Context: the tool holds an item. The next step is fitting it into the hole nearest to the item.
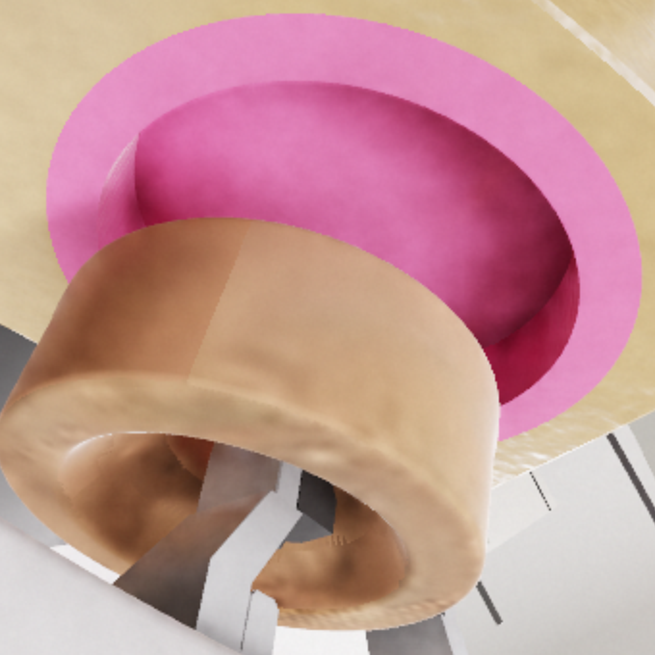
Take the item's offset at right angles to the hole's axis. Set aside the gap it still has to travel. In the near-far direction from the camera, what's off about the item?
It's too far from the camera.

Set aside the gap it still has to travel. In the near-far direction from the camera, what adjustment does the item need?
Move it nearer the camera.

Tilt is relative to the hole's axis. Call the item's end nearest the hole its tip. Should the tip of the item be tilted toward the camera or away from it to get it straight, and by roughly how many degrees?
Toward the camera, 3°

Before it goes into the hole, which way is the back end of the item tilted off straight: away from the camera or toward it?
The back end is tilted 3° toward the camera.
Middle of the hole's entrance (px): (327, 296)
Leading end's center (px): (271, 390)
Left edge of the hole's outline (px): (97, 232)
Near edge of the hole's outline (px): (392, 95)
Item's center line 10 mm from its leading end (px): (257, 436)
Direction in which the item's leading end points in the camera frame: [0.17, -0.76, 0.63]
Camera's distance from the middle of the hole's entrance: 12.5 cm
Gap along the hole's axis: 0.0129 m
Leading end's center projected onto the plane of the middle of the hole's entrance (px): (288, 335)
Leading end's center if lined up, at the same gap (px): (312, 354)
